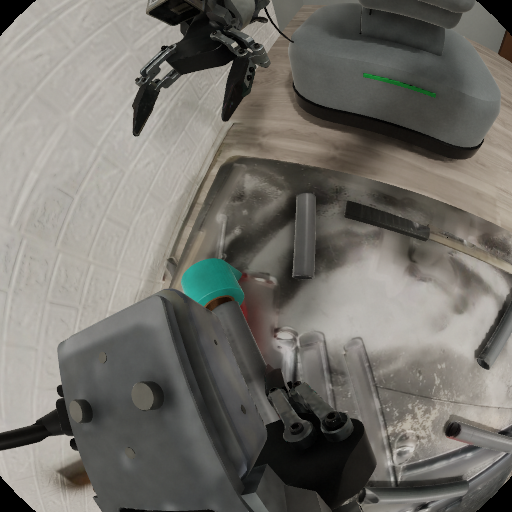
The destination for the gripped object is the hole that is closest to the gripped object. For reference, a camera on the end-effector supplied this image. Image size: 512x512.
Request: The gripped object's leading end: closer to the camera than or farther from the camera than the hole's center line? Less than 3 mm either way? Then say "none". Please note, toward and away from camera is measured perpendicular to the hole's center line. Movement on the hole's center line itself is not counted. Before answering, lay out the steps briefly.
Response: Leading end at (225, 307), hole at (218, 306)
Gap along the axis ≈ 4.1 mm
Pushed straight in, it lands at (223, 304)
Its miss has a component of 0.1 px closer to the camera
Scale that way ≈ 0.57 px/mm
Offset = 0.1 / 0.57 = 0.2 mm
So: none

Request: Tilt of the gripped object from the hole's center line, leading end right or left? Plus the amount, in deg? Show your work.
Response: Leading end at (225, 307)
50 mm back along its center line: (248, 362)
If it were straight, that would be at (250, 359)
The difference has a component of 3.5 px left
At about 1.29 px/mm, that's 3.5 / 1.29 = 2.7 mm
Its back end leans asin(2.7 / 50) = 3° that way, so its leading end points right
So: Right, 3°

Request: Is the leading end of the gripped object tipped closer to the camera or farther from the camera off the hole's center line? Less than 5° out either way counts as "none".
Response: Closer

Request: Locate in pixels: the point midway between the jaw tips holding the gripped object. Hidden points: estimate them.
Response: (255, 373)

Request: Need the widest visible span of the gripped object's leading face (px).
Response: 28 px

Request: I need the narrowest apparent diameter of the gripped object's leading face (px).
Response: 9 px

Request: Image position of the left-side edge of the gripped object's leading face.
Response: (211, 313)

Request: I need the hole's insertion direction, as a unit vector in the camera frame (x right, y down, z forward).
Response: [-0.44, -0.68, 0.58]

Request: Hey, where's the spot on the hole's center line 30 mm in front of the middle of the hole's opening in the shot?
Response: (232, 335)
